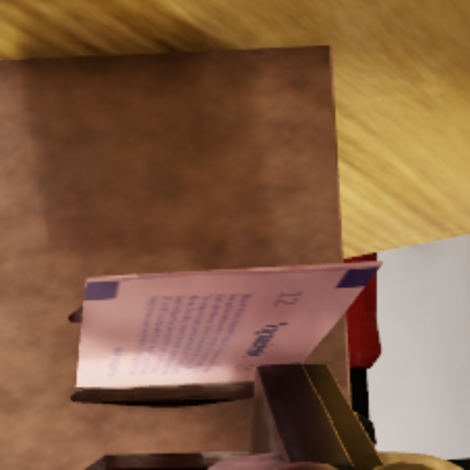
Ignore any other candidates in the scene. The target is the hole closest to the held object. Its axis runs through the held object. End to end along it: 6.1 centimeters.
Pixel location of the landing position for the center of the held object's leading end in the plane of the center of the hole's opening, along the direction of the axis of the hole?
[180, 389]
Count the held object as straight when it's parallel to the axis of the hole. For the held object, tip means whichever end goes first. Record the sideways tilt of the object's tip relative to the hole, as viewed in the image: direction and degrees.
Left, 1.6°
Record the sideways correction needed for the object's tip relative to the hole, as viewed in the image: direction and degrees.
Right, 1.6°
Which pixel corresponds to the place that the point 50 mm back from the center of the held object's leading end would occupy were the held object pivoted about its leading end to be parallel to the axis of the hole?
[212, 320]
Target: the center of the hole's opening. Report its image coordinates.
[182, 389]
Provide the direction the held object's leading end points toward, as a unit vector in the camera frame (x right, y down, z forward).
[0.00, 0.13, 0.99]
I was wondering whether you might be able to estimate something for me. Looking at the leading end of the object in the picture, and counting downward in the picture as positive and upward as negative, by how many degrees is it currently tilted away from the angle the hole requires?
+3.0°
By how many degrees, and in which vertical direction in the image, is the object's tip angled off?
3.0° down
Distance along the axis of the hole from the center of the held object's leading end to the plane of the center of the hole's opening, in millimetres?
Unclear when looking along the axis: roughly 0 to 11 mm. A side view would settle it.
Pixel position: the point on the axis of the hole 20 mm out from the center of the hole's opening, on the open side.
[191, 370]
